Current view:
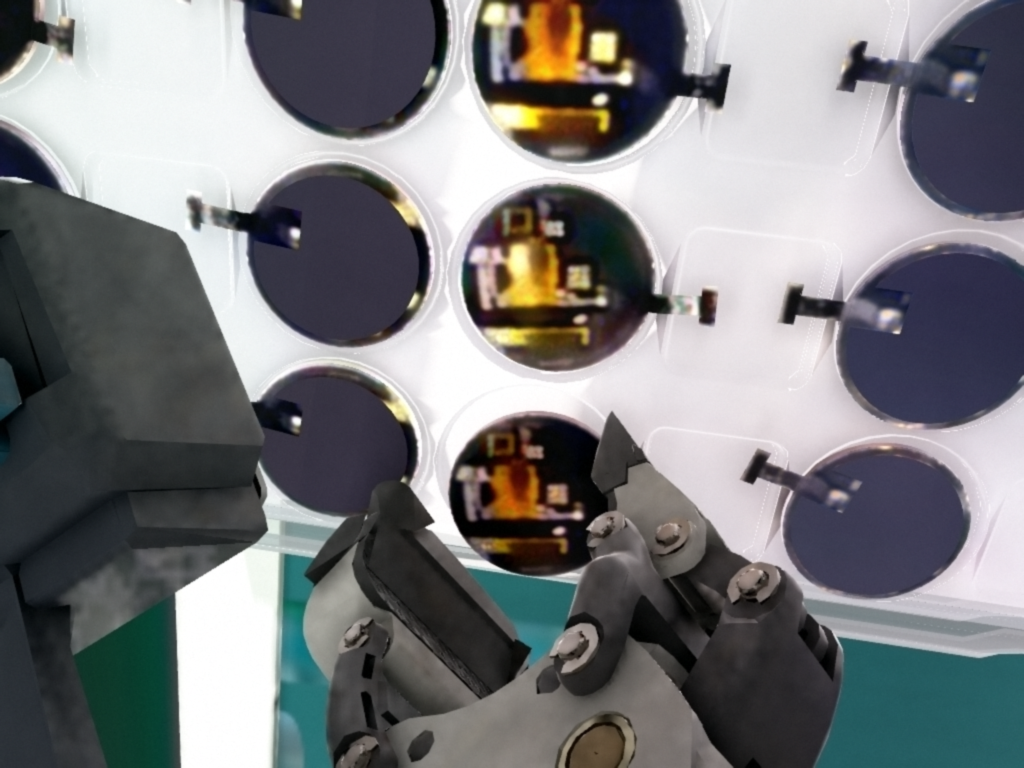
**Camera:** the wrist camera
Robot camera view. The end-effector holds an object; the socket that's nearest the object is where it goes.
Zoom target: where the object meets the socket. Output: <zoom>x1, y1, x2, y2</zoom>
<zoom>370, 300, 730, 660</zoom>
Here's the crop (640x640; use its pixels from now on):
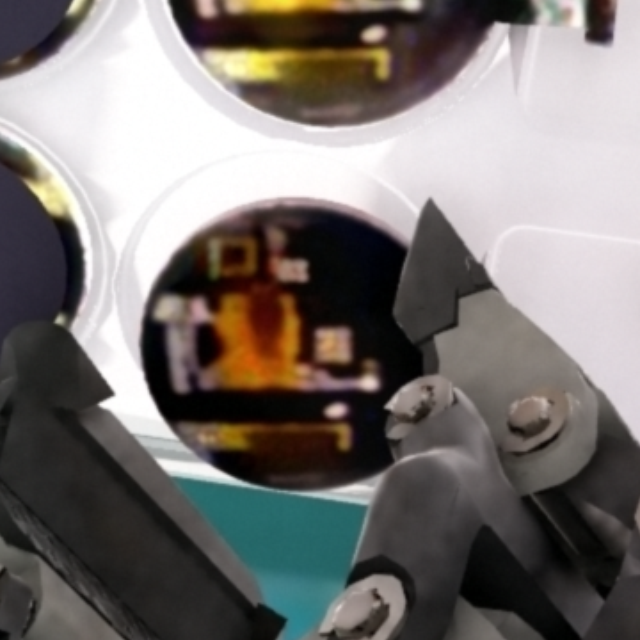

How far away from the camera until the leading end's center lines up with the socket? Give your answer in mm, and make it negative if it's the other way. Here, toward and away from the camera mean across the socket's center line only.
-3.3

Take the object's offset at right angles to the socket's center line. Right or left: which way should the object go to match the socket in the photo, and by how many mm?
Left, 2.7 mm

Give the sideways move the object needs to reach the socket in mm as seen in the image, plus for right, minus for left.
-2.7 mm

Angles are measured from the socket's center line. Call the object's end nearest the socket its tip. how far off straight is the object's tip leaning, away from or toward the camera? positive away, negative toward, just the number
+5°

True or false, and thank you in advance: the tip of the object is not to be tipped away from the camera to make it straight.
True
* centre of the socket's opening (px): (285, 306)
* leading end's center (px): (298, 343)
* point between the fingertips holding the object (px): (298, 342)
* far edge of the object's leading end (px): (275, 480)
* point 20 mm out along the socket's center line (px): (272, 380)
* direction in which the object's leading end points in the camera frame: [0.09, -0.32, 0.94]
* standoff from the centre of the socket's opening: 4.2 mm
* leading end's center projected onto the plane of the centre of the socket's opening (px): (300, 328)
